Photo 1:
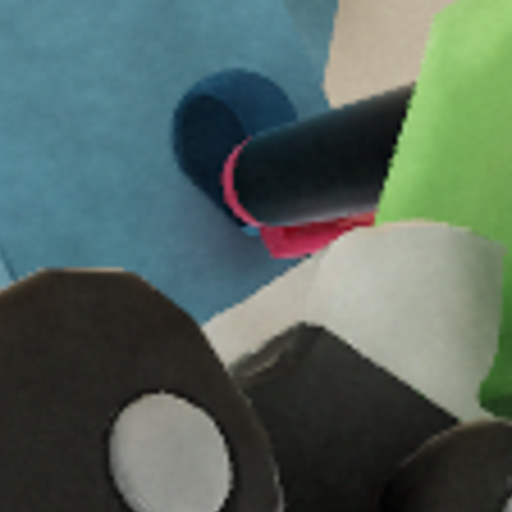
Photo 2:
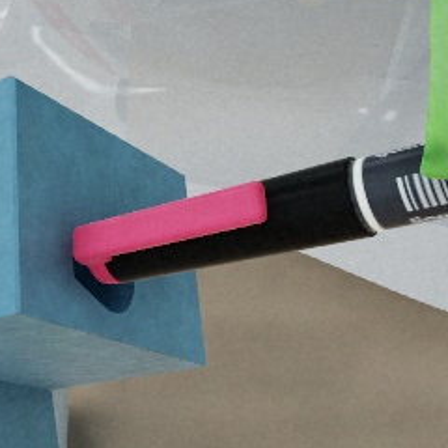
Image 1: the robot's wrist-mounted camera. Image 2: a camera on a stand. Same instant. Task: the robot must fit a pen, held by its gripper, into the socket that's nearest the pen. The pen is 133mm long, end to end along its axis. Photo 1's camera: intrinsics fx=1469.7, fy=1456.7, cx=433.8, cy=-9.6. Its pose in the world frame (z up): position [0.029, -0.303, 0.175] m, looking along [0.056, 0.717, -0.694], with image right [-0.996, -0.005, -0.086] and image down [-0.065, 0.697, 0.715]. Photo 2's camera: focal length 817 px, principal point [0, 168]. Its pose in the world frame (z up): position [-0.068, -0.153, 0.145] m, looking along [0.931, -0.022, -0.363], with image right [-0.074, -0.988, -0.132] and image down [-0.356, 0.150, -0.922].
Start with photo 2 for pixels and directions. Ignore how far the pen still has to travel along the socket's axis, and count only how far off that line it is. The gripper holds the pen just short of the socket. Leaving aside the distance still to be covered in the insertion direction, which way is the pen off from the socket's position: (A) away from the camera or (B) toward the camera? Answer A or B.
B
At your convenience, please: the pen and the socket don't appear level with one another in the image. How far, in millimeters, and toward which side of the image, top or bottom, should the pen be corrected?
Toward the bottom, 2.8 mm
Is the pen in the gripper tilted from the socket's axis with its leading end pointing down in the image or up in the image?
up
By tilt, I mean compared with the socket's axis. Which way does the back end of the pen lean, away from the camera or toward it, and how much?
Toward the camera, 2 degrees.
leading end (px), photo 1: [268, 195]
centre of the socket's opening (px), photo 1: [244, 148]
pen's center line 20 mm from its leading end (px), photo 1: [355, 175]
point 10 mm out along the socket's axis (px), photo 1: [279, 136]
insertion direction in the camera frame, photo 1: [-0.49, 0.23, 0.84]
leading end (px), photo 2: [95, 253]
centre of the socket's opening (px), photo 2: [104, 267]
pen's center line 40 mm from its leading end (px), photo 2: [326, 200]
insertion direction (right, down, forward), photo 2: [-0.75, 0.28, 0.60]
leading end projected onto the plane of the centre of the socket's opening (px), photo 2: [84, 256]
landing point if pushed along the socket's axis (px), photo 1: [260, 197]
